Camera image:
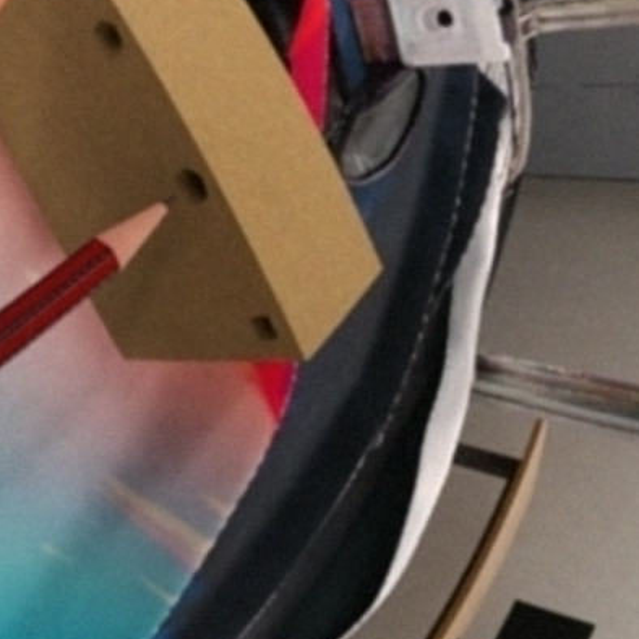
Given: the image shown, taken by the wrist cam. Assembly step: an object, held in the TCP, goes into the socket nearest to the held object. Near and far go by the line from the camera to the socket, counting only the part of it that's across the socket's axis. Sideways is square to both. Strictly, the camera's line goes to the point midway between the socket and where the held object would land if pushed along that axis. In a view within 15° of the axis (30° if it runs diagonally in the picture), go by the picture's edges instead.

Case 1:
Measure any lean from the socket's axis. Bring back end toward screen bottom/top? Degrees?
Toward screen top, 5°
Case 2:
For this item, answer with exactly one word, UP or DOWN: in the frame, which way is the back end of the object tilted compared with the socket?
DOWN
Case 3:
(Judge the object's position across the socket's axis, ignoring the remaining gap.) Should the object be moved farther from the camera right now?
Yes
